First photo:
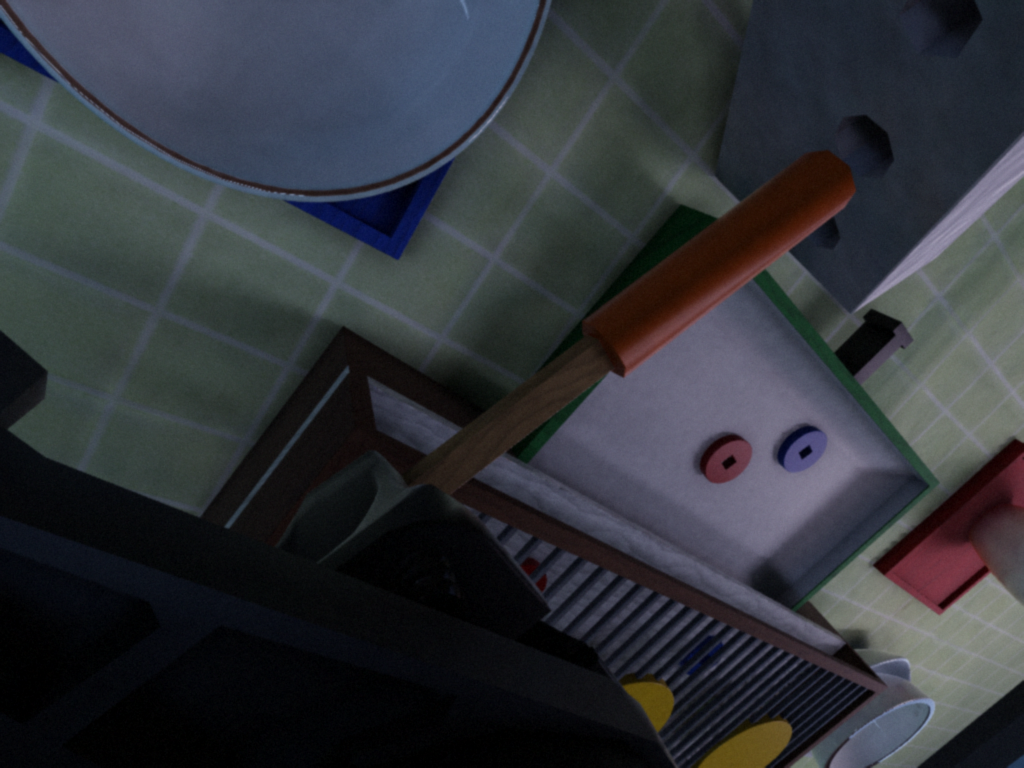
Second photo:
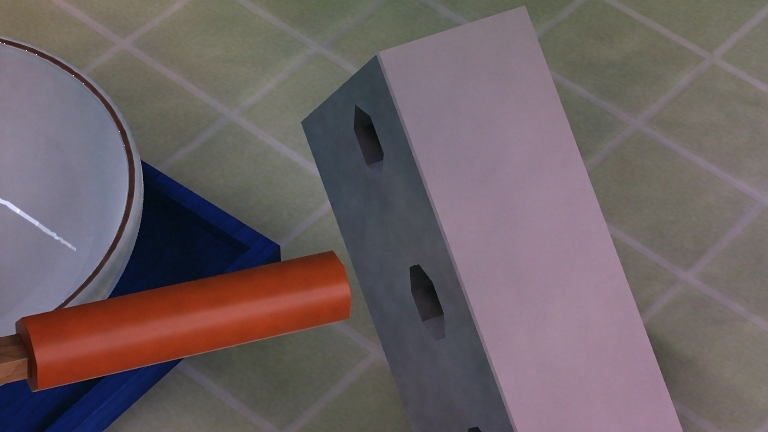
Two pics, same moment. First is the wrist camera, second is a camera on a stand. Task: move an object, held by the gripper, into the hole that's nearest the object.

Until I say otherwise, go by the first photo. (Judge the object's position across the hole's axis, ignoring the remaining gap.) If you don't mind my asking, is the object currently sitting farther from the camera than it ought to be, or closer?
closer
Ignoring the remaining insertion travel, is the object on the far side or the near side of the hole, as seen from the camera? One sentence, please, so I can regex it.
It is on the near side.
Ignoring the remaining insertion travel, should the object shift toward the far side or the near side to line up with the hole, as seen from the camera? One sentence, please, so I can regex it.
It should shift toward the far side.
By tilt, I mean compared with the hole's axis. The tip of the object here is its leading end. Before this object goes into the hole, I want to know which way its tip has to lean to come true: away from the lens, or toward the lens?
Toward the lens
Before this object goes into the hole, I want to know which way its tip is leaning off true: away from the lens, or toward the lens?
Away from the lens
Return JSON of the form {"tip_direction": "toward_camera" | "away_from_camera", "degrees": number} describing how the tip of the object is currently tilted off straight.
{"tip_direction": "away_from_camera", "degrees": 7.6}
